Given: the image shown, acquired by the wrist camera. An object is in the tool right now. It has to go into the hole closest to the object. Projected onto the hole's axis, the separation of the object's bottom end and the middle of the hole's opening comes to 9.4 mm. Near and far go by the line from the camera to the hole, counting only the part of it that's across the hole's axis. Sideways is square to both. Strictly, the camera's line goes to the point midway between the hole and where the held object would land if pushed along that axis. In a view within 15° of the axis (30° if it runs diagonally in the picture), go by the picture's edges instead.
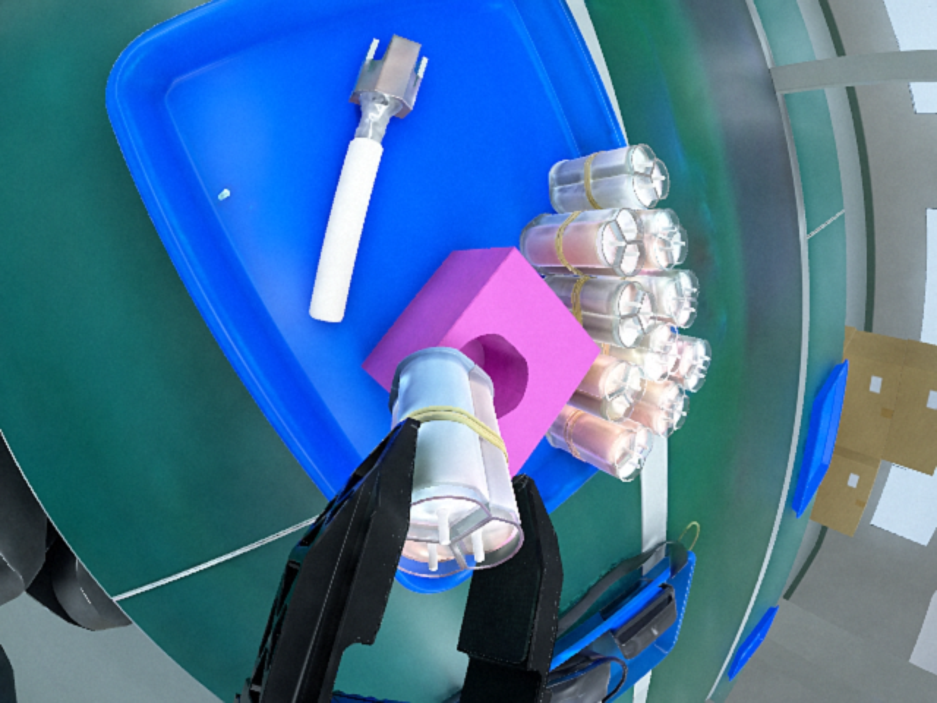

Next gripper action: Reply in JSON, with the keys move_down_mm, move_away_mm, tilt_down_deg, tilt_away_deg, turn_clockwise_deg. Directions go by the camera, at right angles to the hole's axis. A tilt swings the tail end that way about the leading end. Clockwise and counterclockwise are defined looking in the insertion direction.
{"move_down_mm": -13.3, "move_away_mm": 22.4, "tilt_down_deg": -26, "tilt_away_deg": 9, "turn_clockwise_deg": 0}

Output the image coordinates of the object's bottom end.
[439, 394]

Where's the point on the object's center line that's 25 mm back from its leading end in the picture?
[442, 439]

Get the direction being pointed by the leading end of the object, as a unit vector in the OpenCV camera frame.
[-0.10, -0.48, 0.87]

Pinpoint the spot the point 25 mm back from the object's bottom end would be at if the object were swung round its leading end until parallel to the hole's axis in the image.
[472, 416]

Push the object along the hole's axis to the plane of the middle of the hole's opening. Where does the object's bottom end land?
[429, 387]

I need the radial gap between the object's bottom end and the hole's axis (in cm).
2.61
